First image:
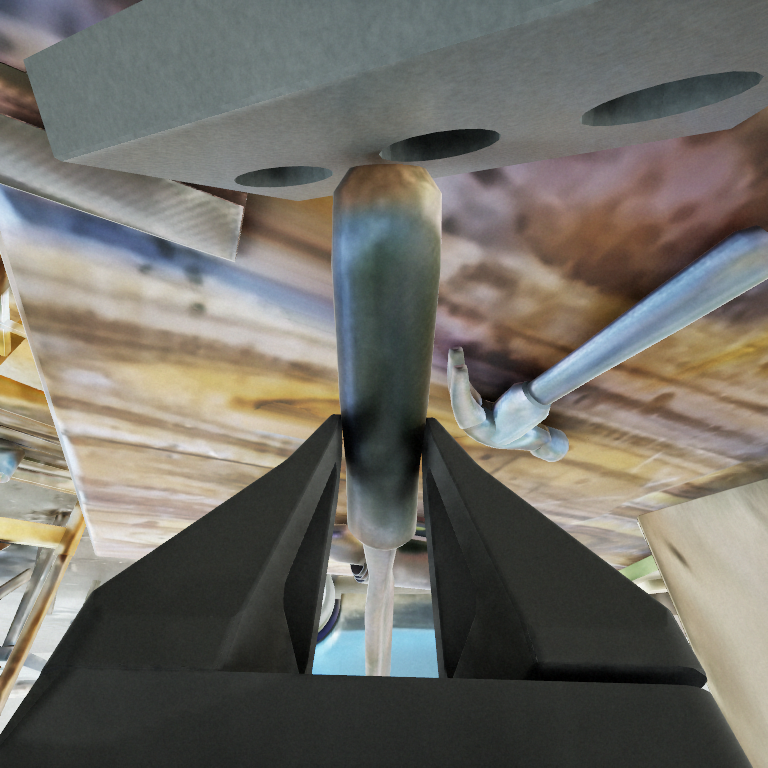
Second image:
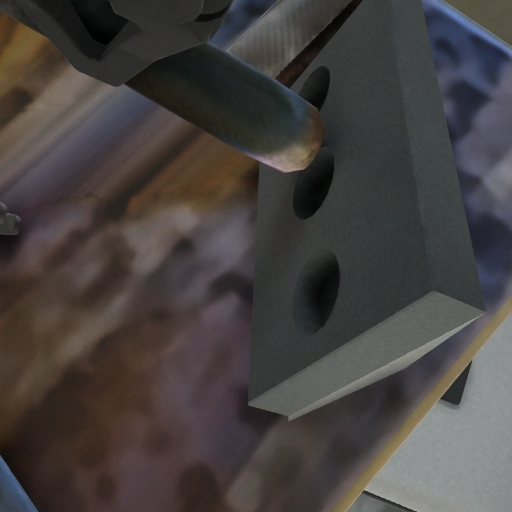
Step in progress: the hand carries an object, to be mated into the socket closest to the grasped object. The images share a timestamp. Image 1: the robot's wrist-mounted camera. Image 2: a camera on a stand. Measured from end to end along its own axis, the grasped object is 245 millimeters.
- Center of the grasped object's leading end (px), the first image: (387, 170)
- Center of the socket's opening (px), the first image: (438, 147)
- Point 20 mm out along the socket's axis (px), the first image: (441, 238)
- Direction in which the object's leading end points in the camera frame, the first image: [0.01, -0.93, -0.37]
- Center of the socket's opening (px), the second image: (312, 182)
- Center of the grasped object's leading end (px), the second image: (311, 146)
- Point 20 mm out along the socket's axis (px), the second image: (262, 159)
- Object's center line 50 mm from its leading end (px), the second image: (181, 72)
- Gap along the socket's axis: 3.6 mm
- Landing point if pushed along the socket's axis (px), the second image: (319, 150)
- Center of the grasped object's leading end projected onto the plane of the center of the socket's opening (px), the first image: (385, 152)
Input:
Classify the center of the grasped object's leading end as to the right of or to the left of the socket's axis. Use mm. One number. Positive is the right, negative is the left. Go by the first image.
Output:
-12.2
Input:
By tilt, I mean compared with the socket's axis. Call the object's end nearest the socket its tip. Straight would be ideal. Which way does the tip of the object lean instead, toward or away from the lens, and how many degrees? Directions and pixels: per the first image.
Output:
Toward the lens, 2.5°
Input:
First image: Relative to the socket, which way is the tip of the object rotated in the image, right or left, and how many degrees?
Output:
Right, 6.0 degrees
